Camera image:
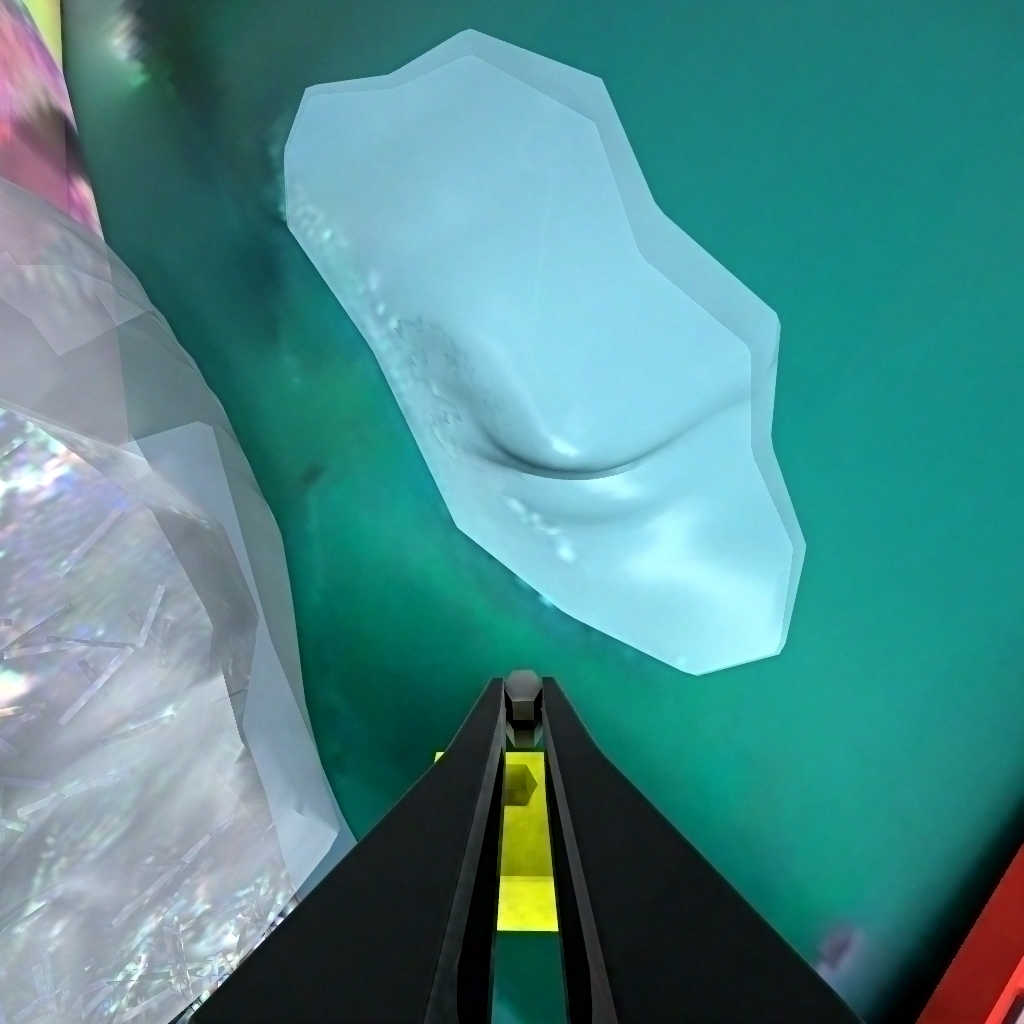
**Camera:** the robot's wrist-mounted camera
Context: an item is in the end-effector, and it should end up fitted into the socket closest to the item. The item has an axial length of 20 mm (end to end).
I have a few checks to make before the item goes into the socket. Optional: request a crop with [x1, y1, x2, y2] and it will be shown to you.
[430, 600, 650, 820]
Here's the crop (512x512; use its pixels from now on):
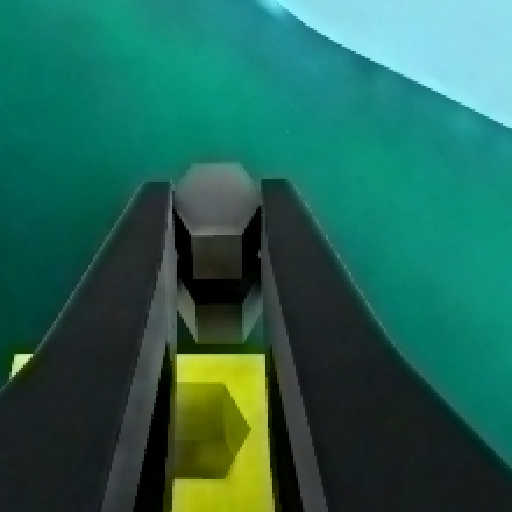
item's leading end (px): (220, 309)
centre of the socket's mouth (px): (197, 428)
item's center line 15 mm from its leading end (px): (217, 224)
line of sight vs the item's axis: 32°
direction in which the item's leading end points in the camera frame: [0.04, 0.86, 0.51]
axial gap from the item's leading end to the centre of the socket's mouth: 22.4 mm
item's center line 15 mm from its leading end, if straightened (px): (217, 213)
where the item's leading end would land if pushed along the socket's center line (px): (223, 432)
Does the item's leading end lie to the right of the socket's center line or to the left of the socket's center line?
right
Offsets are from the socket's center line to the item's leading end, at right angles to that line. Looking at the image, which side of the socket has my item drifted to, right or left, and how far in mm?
Right, 3.1 mm
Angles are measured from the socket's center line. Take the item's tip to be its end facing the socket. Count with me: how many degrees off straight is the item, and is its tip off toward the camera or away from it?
5 degrees, away from the camera.
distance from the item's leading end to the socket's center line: 3.2 mm
